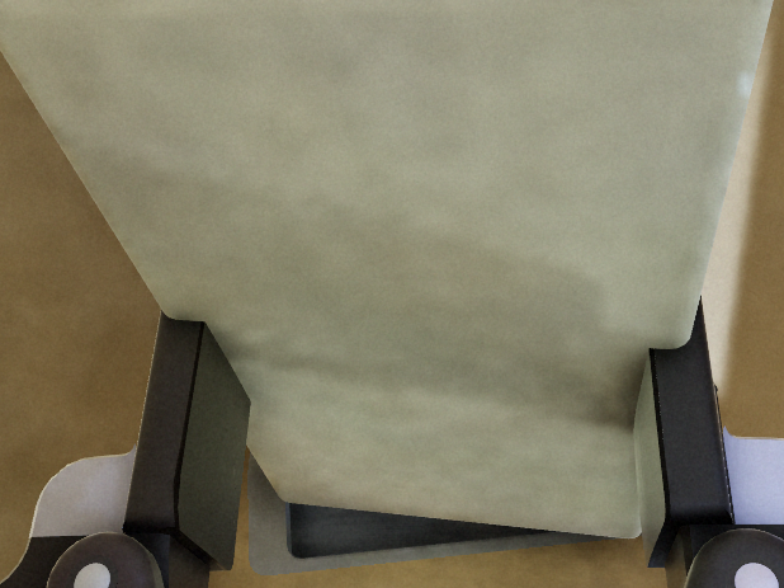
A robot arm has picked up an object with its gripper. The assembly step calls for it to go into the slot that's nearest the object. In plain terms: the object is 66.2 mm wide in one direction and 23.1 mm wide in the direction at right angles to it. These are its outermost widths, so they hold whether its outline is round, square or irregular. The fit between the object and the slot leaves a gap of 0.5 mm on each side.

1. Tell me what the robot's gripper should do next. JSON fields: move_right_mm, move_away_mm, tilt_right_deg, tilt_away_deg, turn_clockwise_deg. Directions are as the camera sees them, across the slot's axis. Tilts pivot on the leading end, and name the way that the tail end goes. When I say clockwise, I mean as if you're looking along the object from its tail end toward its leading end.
{"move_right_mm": 0.4, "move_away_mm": -0.3, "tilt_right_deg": 8, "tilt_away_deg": 2, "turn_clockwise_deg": -15}

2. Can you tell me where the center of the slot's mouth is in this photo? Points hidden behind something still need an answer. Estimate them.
[460, 480]

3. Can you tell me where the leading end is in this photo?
[460, 465]

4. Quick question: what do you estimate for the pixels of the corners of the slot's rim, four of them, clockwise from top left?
[282, 440], [617, 408], [649, 522], [287, 560]

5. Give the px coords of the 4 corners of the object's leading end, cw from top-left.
[304, 398], [643, 425], [641, 542], [279, 504]

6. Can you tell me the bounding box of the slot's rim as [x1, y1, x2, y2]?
[282, 408, 649, 560]

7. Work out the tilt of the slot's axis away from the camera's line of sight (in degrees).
24°

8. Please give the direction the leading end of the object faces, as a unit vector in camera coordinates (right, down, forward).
[0.13, 0.55, 0.82]

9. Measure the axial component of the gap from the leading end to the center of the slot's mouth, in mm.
5.9 mm

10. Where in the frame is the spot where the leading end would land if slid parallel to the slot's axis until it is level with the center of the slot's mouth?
[458, 478]

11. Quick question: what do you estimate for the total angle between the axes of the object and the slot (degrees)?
8°
